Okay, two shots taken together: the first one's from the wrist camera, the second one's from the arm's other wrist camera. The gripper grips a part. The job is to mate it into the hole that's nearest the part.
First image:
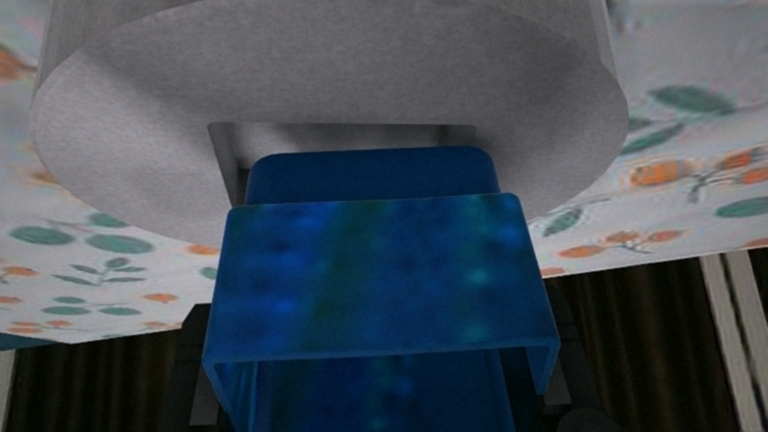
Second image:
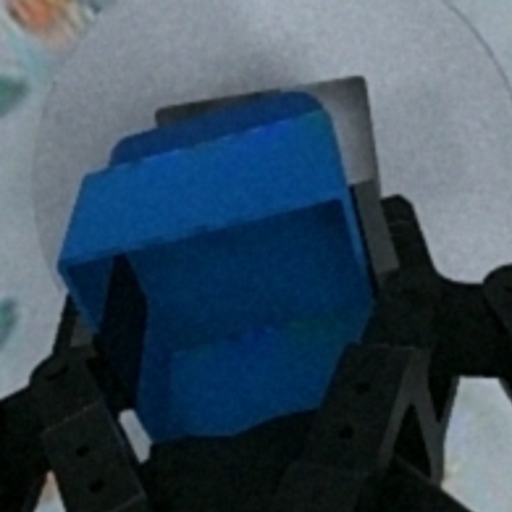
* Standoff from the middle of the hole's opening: 15 mm
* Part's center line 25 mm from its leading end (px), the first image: [378, 312]
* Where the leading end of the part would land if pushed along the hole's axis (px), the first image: [372, 182]
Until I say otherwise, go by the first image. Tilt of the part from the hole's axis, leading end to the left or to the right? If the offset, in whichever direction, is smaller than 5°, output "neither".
neither
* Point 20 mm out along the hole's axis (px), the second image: [270, 210]
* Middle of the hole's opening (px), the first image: [340, 179]
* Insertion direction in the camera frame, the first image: [-0.05, -0.94, 0.35]
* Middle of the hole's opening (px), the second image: [274, 197]
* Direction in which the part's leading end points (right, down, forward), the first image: [-0.05, -0.73, 0.68]
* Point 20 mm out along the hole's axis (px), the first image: [342, 251]
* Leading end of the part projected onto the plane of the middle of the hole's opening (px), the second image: [244, 196]
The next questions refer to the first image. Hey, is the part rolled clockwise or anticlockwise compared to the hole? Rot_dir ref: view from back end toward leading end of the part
Anticlockwise
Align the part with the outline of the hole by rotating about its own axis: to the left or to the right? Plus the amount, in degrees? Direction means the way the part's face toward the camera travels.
6° right
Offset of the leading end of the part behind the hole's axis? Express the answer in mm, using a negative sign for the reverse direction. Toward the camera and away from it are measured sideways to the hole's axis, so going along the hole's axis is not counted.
2
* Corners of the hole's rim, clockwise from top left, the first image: [204, 121], [481, 125], [431, 219], [236, 220]
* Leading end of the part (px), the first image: [374, 233]
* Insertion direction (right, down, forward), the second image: [0.09, -0.18, 0.98]
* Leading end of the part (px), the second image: [239, 205]
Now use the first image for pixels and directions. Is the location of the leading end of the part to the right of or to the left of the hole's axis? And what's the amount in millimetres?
8 mm right
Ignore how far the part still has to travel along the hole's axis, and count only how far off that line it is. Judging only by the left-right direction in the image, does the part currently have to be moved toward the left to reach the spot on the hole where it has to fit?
Yes
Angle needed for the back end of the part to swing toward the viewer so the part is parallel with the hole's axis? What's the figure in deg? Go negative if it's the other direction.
-23
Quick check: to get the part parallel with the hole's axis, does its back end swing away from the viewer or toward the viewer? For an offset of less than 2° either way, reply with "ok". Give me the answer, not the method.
Away
